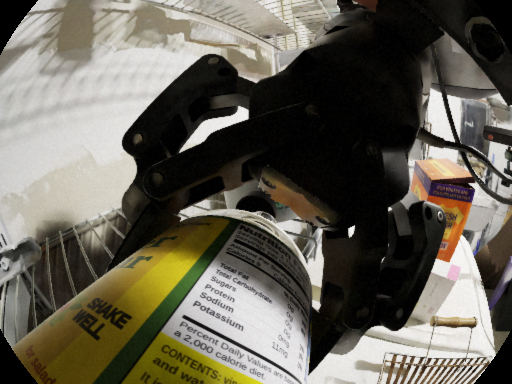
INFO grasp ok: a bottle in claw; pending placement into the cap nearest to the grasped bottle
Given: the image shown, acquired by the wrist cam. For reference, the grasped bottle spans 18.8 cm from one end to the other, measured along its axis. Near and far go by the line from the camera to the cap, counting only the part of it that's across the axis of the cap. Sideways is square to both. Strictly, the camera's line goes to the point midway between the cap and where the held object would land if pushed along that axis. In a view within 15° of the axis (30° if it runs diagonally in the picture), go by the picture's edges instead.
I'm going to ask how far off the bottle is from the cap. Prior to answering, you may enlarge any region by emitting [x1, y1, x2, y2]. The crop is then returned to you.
[180, 150, 340, 310]
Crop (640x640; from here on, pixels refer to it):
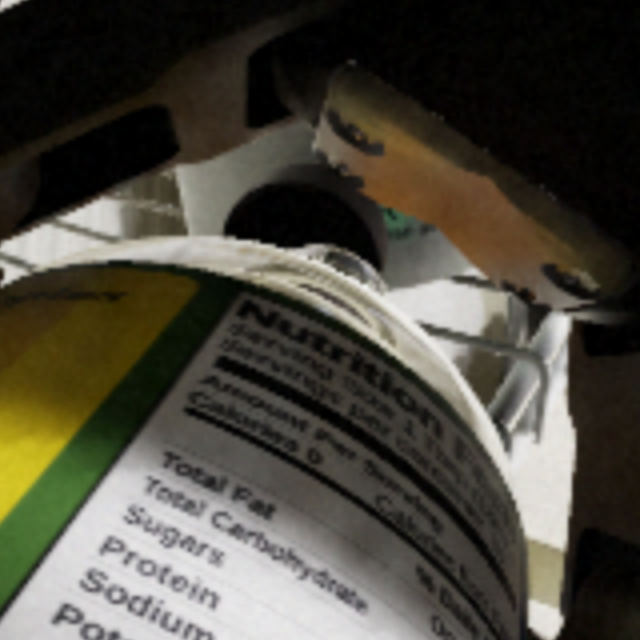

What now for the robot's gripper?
Tilt the bottle's tail end 7.4° away from the camera, pivoting on its leading end. Move the bottle 8.5 mm left and 3.2 mm toward the camera. Then guide it straight in.

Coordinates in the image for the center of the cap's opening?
(298, 258)

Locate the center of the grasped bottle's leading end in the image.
(323, 308)

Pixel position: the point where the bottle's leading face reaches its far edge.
(292, 359)

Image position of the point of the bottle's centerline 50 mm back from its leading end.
(236, 471)

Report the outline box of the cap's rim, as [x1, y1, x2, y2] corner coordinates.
[228, 189, 370, 323]

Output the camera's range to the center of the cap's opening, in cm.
14.4 cm

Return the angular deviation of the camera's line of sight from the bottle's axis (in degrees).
27.3°

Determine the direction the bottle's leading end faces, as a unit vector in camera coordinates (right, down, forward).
[0.24, -0.25, 0.94]

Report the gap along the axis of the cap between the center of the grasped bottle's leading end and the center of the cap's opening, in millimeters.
4.8 mm

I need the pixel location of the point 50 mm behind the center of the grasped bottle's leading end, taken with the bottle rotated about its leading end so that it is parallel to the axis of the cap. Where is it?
(218, 502)

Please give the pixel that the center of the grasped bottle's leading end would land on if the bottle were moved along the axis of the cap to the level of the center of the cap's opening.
(330, 295)
